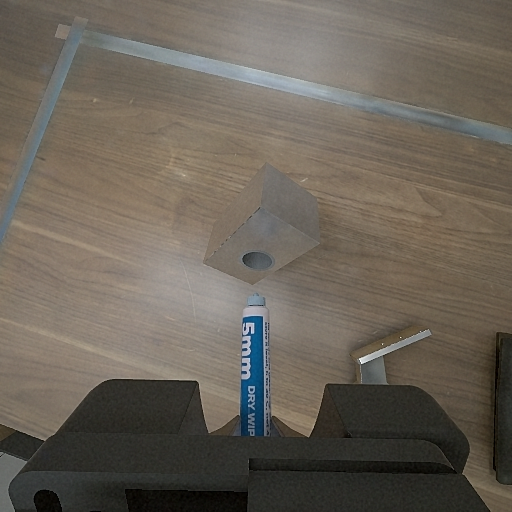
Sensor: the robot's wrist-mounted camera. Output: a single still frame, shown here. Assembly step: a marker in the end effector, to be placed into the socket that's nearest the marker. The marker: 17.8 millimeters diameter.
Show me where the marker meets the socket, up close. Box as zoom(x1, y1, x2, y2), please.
zoom(170, 210, 380, 420)
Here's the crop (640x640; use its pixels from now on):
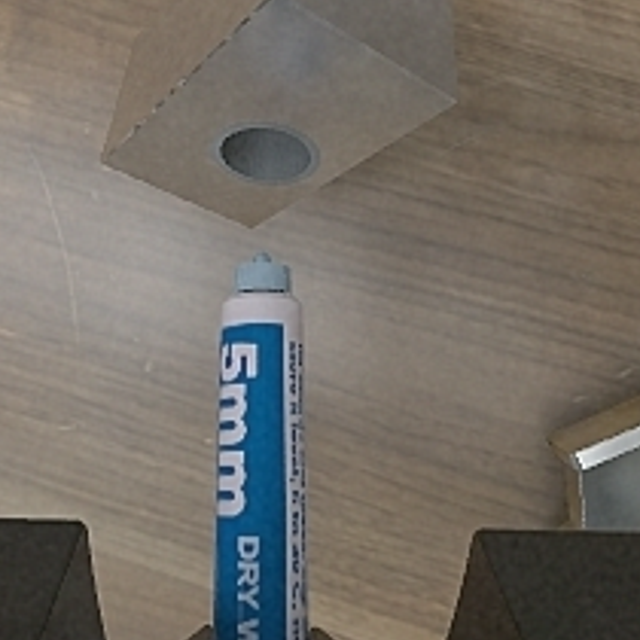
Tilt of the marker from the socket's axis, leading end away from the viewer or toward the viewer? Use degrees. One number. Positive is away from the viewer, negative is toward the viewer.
-10
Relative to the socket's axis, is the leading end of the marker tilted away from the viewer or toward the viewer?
Toward
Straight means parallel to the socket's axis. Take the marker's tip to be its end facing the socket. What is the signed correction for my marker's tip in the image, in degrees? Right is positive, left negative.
6°
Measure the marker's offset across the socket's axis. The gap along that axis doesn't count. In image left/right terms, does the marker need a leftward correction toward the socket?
Yes
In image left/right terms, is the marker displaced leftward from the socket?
No
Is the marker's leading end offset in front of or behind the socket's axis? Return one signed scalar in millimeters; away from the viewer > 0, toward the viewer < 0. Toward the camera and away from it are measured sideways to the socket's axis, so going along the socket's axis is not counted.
7
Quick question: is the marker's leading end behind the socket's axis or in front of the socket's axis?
Behind
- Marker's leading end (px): (262, 251)
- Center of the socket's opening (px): (265, 155)
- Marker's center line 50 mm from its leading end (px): (261, 497)
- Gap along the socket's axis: 22 mm
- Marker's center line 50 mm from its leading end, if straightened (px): (234, 491)
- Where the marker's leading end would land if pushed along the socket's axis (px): (271, 171)
